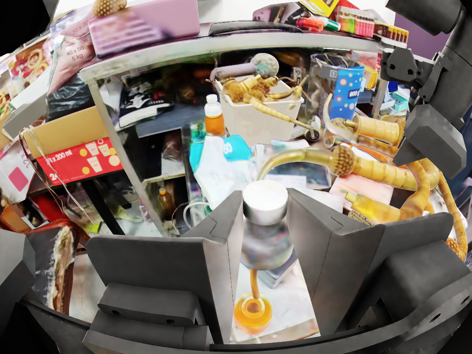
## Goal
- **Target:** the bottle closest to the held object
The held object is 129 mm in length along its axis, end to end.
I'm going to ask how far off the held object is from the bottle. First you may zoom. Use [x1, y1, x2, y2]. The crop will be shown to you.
[190, 250, 290, 350]
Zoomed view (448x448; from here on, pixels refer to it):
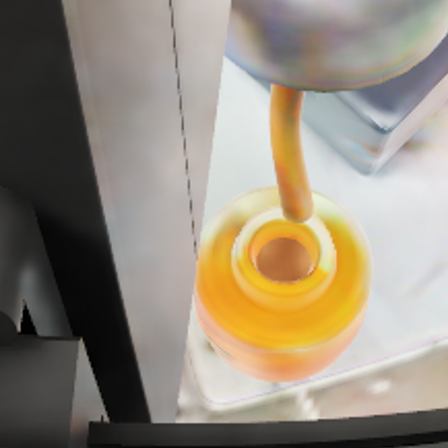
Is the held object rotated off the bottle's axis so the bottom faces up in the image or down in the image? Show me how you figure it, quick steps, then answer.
Bottom at (297, 210)
50 mm back along its center line: (305, 101)
If it were straight, that would be at (306, 139)
The difference has a component of 39.2 px up in the image
At about 5.59 px/mm, that's 39.2 / 5.59 = 7.0 mm
Its back end leans asin(7.0 / 50) = 8° that way, so its bottom points down in the image
So: down
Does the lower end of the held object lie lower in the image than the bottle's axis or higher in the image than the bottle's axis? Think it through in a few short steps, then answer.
Bottom at (297, 210), bottle at (284, 249)
Gap along the axis ≈ 6.3 mm
Pushed straight in, it lands at (296, 217)
Its miss has a component of 32.3 px up in the image
Scale that way ≈ 4.4 px/mm
Offset = 32.3 / 4.4 = 7.3 mm
So: higher
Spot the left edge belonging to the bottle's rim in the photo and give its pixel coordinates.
(249, 251)
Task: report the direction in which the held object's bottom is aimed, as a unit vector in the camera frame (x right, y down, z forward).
[0.05, 0.80, 0.60]
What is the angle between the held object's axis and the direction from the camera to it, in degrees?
22 degrees
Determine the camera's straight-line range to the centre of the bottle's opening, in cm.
21.8 cm
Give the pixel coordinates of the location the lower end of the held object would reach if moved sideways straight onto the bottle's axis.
(285, 244)
